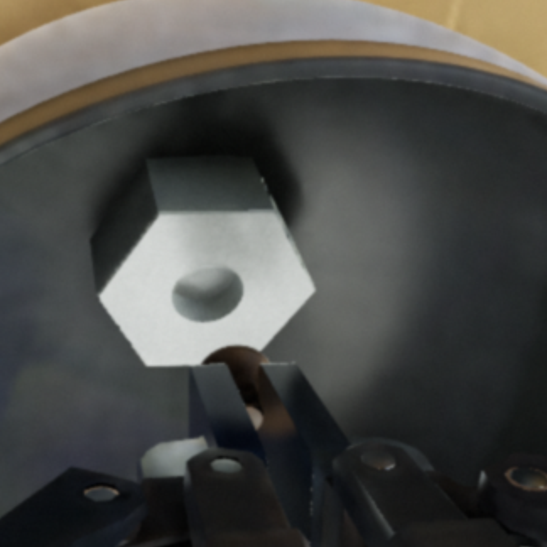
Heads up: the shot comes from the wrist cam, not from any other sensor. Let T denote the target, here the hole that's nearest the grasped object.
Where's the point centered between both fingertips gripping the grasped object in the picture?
[242, 412]
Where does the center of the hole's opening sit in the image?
[207, 294]
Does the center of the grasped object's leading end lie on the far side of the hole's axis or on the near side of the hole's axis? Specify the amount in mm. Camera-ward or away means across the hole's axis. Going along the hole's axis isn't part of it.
Far side, 4 mm
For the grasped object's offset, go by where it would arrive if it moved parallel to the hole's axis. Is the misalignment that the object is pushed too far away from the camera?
Yes
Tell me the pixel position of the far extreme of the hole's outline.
[215, 320]
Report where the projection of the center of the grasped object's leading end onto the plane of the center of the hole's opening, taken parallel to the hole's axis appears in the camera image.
[213, 305]
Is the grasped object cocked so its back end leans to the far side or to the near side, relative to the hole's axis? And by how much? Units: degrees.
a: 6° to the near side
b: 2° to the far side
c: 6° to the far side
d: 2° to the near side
a
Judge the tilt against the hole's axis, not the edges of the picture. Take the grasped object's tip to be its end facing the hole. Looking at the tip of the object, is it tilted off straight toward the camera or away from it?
Away
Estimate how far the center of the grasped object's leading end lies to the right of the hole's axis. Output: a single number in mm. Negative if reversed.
0
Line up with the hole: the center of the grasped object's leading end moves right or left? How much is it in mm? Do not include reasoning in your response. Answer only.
0 mm
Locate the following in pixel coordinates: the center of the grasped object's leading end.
[233, 374]
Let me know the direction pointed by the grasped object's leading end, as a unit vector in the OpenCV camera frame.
[-0.02, -0.50, 0.87]
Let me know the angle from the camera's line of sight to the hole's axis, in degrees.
39°
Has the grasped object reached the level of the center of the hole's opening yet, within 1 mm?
No
